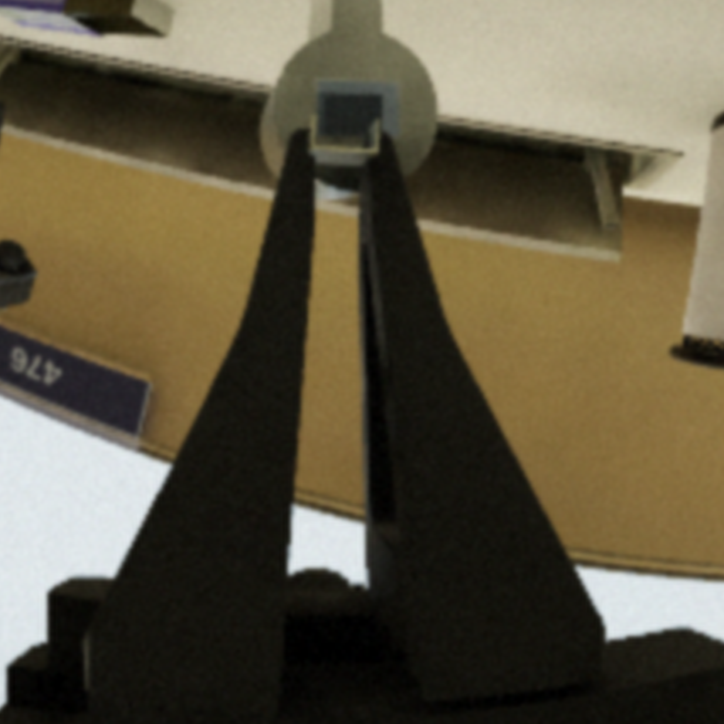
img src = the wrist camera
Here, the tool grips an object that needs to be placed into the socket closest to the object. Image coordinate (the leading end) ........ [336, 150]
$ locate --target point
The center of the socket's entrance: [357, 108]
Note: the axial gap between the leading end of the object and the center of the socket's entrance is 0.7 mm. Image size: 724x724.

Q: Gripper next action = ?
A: Tilt the object's tail end 6 degrees to the right, pivoting on its leading end. Roll it 3 degrees anticlockwise, as seen from its tail end. Move the object 3.6 mm to the right and 7.1 mm toward the top of the picture. Then slide it straight in.
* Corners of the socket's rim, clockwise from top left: [317, 80], [397, 83], [398, 136], [316, 135]
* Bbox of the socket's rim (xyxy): [316, 80, 398, 136]
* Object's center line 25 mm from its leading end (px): [345, 134]
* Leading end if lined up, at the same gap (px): [358, 108]
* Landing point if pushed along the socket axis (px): [336, 151]
